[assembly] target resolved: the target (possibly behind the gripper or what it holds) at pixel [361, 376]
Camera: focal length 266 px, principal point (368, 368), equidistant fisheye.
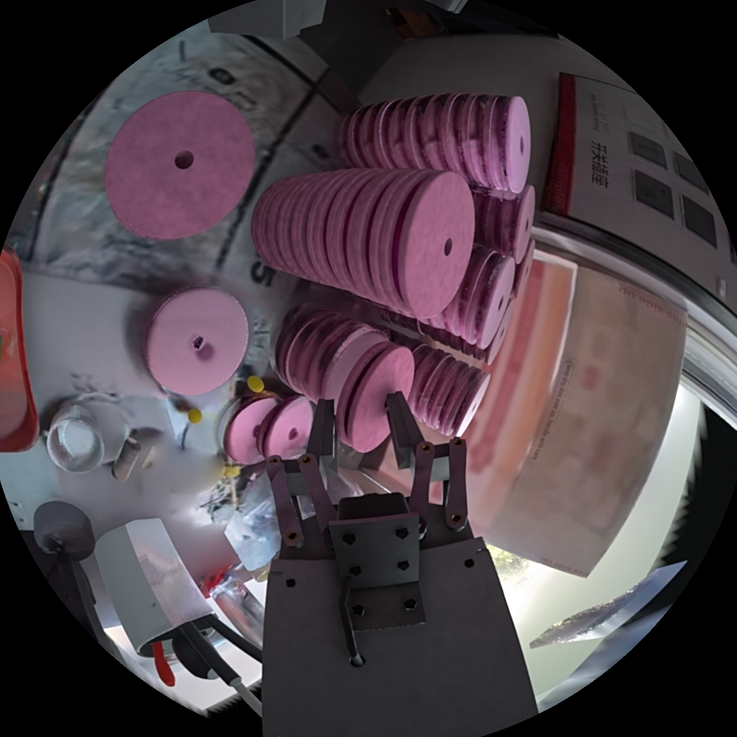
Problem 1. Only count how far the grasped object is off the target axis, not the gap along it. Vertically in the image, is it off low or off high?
Low
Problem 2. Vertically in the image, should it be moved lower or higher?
Higher
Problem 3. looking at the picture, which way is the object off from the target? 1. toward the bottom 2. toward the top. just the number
1
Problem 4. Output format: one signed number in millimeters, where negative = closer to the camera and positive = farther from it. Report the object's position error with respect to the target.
-16.1
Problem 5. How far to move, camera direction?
16.1 mm away from the camera.
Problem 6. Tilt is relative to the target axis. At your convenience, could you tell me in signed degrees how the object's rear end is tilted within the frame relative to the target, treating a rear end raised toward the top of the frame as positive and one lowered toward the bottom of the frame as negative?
+5.8°
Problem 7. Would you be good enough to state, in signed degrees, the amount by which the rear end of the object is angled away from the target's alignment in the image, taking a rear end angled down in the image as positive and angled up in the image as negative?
-5.8°
